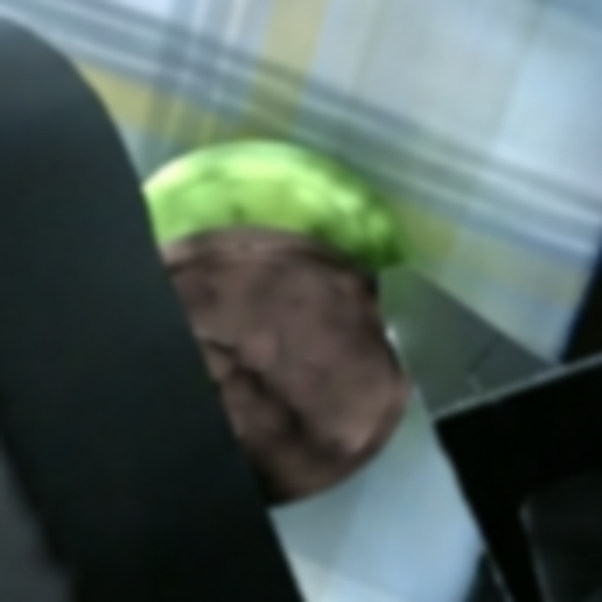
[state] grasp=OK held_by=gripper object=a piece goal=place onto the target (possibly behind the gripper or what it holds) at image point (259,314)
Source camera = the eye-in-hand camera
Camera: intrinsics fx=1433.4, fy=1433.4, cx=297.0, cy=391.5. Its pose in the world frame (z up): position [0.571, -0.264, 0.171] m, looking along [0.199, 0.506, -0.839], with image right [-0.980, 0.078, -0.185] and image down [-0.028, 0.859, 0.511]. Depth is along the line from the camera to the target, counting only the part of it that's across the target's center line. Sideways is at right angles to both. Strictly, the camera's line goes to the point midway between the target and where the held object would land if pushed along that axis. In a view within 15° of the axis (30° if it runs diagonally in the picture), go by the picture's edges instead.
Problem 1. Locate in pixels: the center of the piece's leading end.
(243, 362)
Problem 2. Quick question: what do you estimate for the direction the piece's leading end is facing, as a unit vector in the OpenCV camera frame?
[-0.01, -0.53, 0.85]
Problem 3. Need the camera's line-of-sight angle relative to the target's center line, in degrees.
31°
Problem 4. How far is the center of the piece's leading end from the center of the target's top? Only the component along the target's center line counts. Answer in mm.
6.2 mm
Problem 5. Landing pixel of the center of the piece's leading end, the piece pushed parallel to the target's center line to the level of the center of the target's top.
(253, 340)
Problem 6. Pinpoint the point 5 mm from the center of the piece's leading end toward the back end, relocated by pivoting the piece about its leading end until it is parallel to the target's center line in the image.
(234, 382)
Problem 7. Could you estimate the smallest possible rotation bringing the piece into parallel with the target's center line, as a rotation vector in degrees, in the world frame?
[2, 11, 0]
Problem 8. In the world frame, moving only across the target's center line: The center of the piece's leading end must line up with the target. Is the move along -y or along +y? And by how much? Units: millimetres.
-y, 3.9 mm
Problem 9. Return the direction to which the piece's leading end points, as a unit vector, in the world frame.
[0.19, -0.03, -0.98]
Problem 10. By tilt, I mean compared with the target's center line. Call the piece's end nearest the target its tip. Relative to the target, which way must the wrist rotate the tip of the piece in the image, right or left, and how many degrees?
Right, 11 degrees
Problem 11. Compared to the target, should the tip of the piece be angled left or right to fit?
Right.
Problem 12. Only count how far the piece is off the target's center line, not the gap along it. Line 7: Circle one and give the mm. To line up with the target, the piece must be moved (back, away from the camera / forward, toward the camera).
Forward, toward the camera, 4.0 mm
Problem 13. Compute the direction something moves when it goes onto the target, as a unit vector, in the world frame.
[0.00, 0.00, -1.00]
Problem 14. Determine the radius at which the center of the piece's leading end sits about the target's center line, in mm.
4.1 mm
